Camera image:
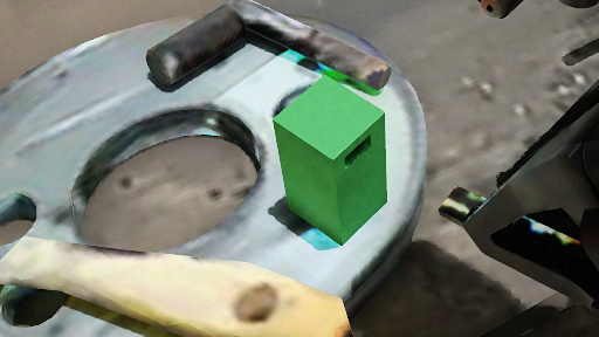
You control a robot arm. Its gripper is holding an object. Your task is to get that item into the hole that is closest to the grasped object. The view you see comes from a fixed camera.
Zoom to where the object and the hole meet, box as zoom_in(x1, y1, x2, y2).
zoom_in(300, 80, 490, 270)
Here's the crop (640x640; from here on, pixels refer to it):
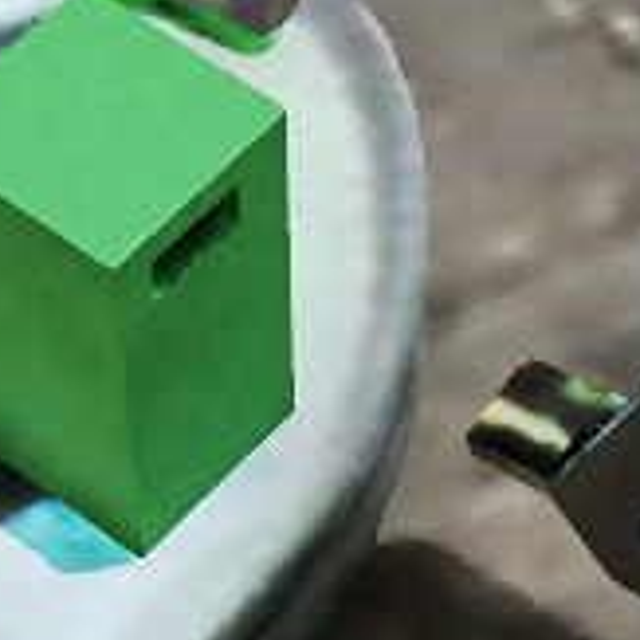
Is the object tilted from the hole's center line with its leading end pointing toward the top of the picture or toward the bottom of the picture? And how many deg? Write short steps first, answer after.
Leading end at x=499, y=405
10 mm back along its center line: x=595, y=452
If it were straight, that would be at x=593, y=466
The difference has a component of 13.0 px toward the top of the picture
At about 11.81 px/mm, that's 13.0 / 11.81 = 1.1 mm
Its tail end leans asin(1.1 / 10) = 6° that way, so its leading end points toward the bottom of the picture
=> 6 degrees down
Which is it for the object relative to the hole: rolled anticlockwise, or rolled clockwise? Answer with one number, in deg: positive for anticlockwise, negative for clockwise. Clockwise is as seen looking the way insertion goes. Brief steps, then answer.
Across its leading end, its midline runs from x=467, y=445 to x=530, y=365
Matched to the hole, that would run from x=466, y=441 to x=531, y=370
So it's rolled about 8° anticlockwise
=> +8
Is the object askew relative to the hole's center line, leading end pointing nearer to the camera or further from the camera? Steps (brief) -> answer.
If it were straight, the object would be seen about 71° from end-on
It's seen about 64° from end-on
Its tail end leans 71 - 64 = 7° nearer to the camera, so its leading end points further from the camera
=> further
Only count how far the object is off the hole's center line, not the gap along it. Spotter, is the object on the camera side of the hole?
No
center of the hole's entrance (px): x=196, y=243
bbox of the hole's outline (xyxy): [150, 182, 240, 303]
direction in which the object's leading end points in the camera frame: [-0.72, -0.37, 0.58]
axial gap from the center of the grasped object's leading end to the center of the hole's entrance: 30.6 mm
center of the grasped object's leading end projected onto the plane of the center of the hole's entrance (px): x=230, y=231
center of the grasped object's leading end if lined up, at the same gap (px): x=467, y=420
